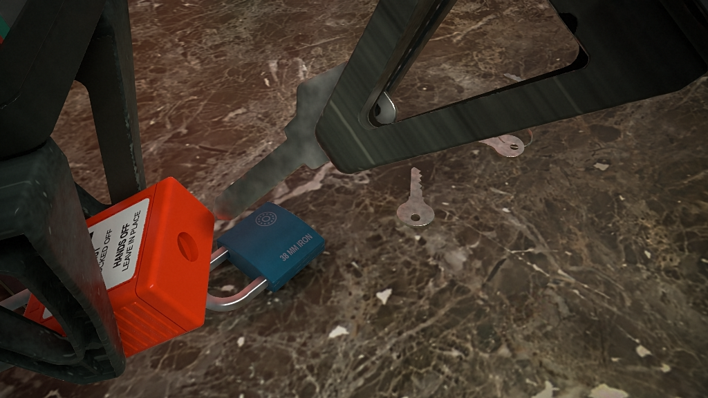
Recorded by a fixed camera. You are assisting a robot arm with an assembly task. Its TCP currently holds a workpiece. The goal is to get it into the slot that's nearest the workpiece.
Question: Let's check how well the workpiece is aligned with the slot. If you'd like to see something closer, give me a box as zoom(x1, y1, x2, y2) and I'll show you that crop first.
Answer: zoom(150, 130, 330, 310)
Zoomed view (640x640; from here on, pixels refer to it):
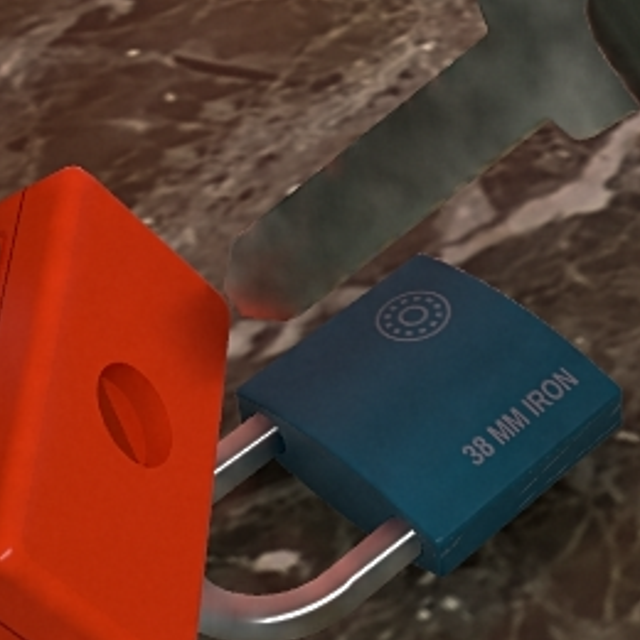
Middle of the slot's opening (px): [135, 414]
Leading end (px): [238, 300]
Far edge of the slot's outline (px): [162, 400]
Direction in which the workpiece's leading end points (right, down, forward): [-0.75, 0.56, 0.35]
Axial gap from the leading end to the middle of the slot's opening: 10 mm
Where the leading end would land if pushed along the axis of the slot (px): [133, 351]
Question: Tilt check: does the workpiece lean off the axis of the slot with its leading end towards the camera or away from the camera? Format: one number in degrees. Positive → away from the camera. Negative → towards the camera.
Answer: 3
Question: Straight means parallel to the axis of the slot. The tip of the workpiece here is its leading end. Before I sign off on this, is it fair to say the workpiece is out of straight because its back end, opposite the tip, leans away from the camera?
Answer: No
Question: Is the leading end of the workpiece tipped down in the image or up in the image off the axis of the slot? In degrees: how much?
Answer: Down, 11 degrees
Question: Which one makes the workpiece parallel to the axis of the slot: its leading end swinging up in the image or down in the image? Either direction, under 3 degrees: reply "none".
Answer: Up
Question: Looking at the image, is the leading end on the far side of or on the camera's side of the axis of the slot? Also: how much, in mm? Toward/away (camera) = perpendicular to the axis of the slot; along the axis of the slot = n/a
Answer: Far side, 4 mm
